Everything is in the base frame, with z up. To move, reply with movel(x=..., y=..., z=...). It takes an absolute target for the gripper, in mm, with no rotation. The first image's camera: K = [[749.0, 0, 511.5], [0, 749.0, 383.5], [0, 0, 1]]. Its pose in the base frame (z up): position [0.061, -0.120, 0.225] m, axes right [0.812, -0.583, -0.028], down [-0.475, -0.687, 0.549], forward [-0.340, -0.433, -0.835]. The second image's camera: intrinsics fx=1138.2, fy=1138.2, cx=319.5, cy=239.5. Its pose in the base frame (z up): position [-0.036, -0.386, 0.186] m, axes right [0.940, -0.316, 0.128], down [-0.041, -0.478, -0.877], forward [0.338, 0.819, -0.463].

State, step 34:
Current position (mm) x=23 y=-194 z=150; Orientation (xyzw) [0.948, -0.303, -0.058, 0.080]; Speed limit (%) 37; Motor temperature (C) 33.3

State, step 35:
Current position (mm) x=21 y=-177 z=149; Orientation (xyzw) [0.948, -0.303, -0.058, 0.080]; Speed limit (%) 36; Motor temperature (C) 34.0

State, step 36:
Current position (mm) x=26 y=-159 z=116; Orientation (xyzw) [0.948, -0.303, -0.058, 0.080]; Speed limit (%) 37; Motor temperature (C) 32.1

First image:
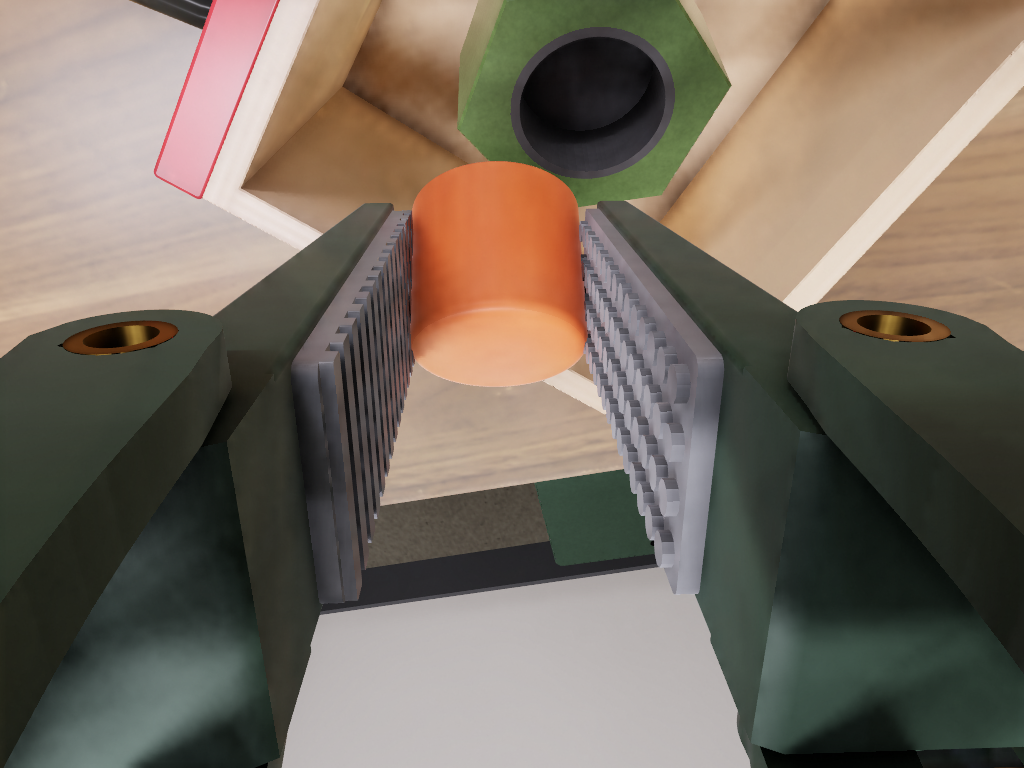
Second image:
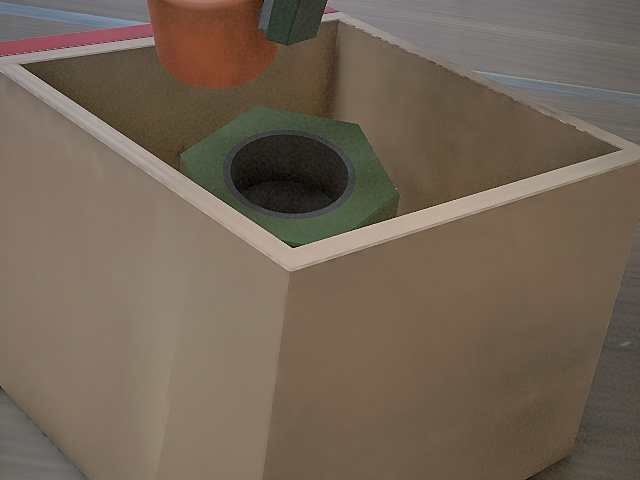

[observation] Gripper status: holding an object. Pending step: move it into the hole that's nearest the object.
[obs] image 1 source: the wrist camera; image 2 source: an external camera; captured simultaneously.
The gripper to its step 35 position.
movel(x=21, y=-177, z=149)
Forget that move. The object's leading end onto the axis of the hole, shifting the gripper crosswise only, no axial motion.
movel(x=42, y=-170, z=115)
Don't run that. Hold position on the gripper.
movel(x=26, y=-159, z=116)
